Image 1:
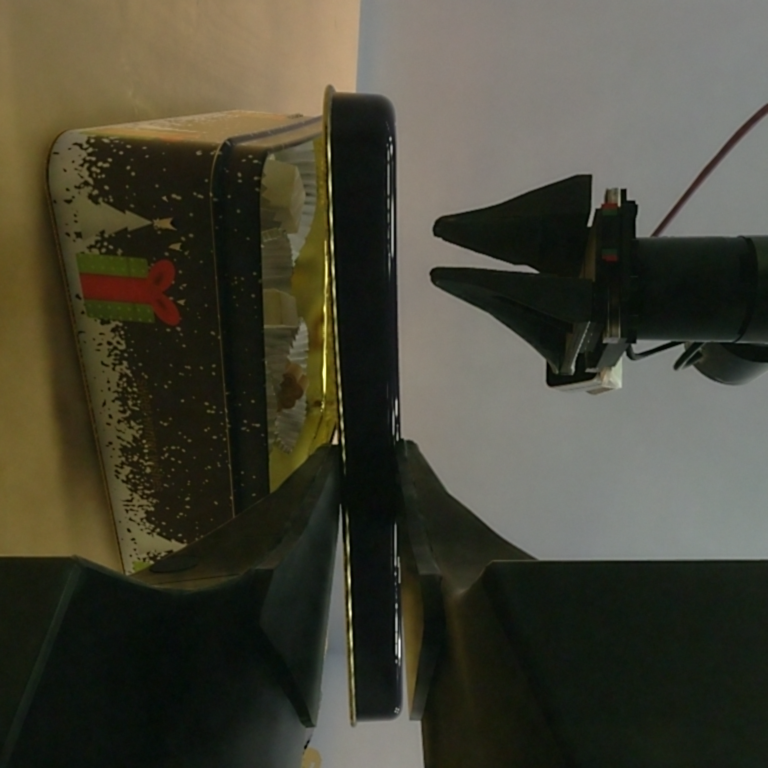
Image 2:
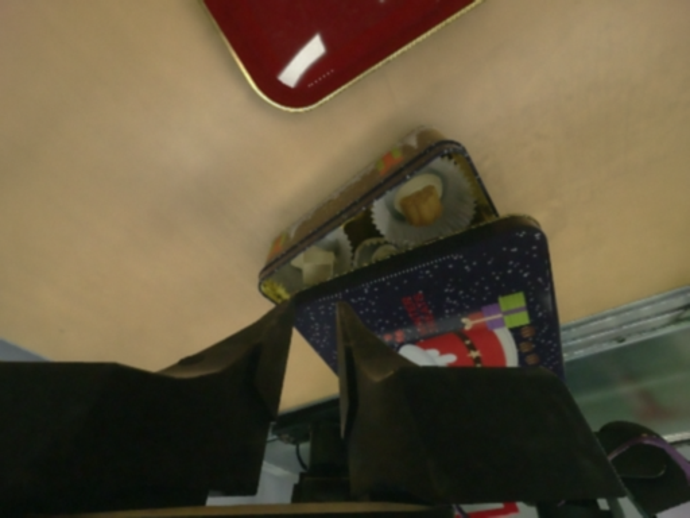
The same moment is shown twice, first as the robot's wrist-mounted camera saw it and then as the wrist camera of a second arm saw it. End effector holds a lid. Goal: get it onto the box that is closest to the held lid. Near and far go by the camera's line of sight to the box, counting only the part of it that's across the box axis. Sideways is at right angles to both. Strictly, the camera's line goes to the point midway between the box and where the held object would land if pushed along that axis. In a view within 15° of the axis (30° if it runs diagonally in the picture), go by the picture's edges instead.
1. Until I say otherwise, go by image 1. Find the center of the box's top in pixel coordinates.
(318, 341)
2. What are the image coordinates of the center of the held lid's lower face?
(349, 375)
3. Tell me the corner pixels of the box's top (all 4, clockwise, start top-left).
(254, 151), (351, 117), (342, 412), (273, 637)
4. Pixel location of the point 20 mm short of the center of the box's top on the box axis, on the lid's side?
(363, 345)
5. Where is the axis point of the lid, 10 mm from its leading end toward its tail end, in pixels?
(375, 374)
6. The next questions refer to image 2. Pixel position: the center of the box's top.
(404, 297)
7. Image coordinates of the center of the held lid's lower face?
(428, 338)
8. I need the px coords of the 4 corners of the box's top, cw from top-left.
(248, 287), (462, 134), (544, 306), (375, 377)
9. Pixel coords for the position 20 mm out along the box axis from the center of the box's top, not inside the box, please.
(409, 316)
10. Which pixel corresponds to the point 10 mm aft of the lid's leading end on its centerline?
(430, 349)
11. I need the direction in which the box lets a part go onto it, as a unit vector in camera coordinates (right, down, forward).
[-0.03, -0.60, 0.80]
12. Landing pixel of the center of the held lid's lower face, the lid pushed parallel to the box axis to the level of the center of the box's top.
(422, 320)
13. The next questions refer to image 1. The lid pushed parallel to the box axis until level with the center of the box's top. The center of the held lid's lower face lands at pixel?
(301, 370)
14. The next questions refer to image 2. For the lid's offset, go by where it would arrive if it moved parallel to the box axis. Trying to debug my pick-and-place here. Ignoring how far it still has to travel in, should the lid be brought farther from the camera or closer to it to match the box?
Closer
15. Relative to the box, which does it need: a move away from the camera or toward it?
toward
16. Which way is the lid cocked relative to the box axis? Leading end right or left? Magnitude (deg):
6 deg right
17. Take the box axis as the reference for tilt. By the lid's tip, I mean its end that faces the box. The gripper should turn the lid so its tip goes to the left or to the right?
So the tip goes to the left.
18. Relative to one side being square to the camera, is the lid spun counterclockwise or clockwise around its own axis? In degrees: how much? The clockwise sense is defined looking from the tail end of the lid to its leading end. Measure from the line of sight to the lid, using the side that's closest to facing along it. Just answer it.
10 deg counterclockwise
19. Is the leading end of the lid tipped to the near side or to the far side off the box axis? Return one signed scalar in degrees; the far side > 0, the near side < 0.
5
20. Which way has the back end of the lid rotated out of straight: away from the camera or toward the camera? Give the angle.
Toward the camera, 5°
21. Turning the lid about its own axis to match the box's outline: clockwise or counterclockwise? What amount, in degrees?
11 deg counterclockwise
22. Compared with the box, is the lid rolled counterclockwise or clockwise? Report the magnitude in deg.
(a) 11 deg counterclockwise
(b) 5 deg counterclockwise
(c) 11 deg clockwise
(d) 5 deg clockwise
c
